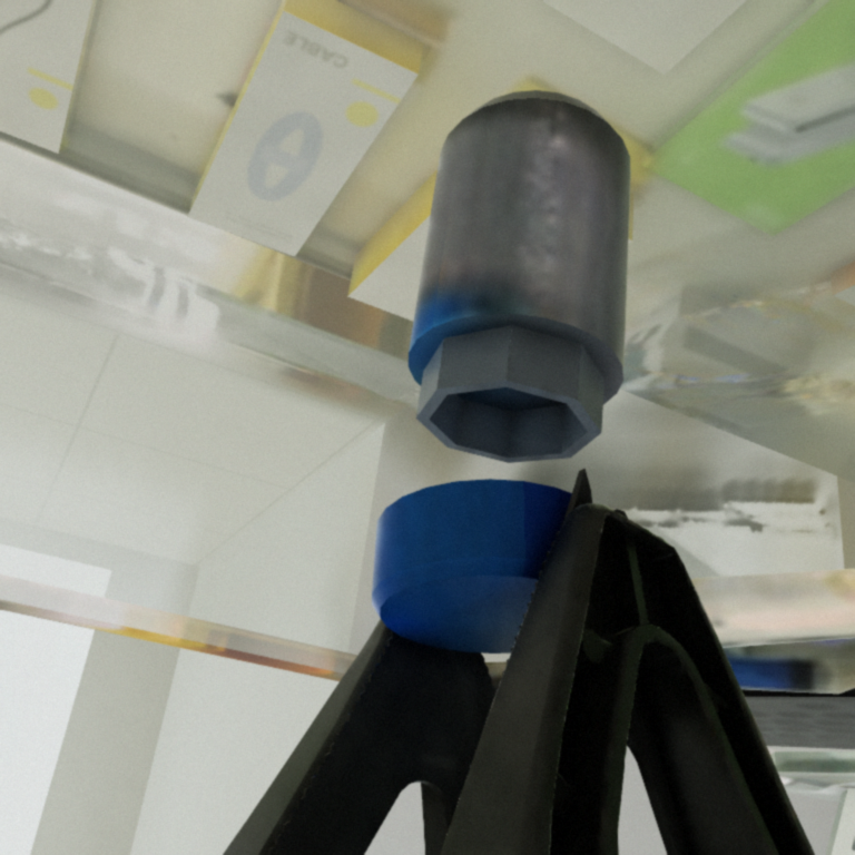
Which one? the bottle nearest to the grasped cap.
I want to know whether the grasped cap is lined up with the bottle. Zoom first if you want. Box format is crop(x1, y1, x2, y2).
crop(320, 360, 720, 760)
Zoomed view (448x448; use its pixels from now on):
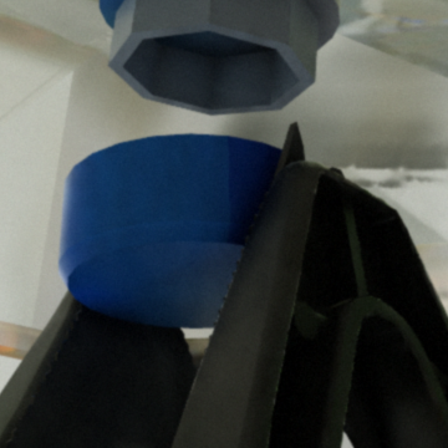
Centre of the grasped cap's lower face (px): (192, 195)
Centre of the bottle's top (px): (209, 74)
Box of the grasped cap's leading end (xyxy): [64, 133, 323, 244]
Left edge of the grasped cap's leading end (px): (63, 191)
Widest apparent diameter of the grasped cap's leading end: 259 px
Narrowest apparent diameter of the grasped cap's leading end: 111 px
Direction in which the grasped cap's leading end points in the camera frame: [0.04, -0.85, 0.52]

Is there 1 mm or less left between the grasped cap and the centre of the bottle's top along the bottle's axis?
No
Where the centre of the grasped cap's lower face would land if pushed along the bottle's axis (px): (202, 94)
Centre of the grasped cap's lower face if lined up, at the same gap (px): (199, 179)

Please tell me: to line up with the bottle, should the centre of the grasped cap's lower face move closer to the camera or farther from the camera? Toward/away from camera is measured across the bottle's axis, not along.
Closer

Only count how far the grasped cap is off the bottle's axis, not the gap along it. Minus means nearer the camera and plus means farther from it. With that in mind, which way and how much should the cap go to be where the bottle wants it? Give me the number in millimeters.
-4.9 mm

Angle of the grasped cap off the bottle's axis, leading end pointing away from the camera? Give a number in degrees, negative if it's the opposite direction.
+6.0

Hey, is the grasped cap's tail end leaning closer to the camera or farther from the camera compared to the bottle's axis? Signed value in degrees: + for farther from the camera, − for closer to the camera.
-6.0

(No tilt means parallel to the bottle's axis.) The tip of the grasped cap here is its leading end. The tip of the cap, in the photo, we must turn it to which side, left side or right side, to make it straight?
right

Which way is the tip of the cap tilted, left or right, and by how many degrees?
Left, 5.2 degrees
